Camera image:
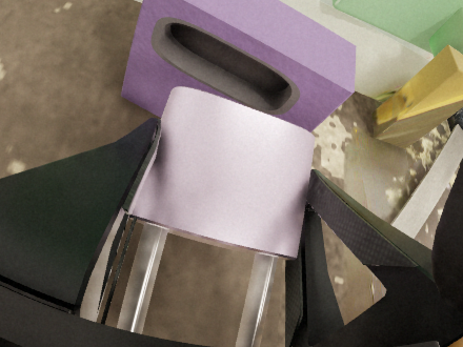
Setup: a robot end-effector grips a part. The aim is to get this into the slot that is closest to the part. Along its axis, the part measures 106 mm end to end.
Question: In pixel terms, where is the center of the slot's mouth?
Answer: (223, 68)
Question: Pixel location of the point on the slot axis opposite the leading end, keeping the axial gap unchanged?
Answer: (206, 103)
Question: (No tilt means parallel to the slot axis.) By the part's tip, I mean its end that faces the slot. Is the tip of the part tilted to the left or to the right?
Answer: The tip is tilted to the left.
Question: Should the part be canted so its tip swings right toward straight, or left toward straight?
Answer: Right
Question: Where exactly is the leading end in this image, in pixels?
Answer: (244, 116)
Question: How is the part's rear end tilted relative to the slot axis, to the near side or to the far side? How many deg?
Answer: far side, 12.6 deg
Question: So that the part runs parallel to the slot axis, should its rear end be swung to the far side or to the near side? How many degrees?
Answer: near side, 12.6 deg
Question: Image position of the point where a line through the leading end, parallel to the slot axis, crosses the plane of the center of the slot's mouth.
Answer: (257, 80)
